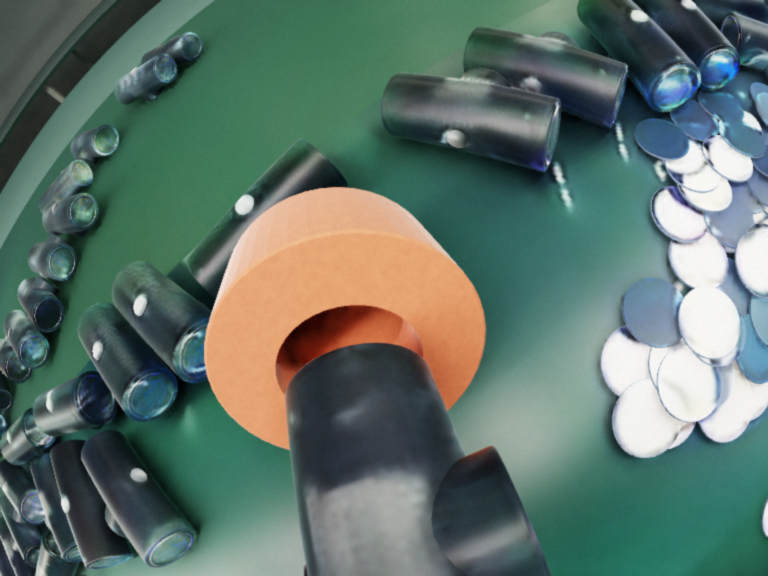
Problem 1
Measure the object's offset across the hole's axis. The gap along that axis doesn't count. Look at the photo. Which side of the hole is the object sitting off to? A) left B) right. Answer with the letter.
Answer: B
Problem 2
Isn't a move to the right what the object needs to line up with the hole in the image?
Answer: No
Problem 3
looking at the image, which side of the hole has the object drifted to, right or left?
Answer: right
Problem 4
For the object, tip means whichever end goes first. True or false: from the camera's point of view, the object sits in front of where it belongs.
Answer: True
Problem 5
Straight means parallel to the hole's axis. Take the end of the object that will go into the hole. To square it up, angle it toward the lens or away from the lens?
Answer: Away from the lens
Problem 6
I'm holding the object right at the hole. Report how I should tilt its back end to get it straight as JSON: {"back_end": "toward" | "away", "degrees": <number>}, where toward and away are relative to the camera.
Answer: {"back_end": "toward", "degrees": 11}
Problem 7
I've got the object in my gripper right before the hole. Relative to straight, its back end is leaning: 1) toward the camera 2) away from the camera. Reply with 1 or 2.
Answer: 2
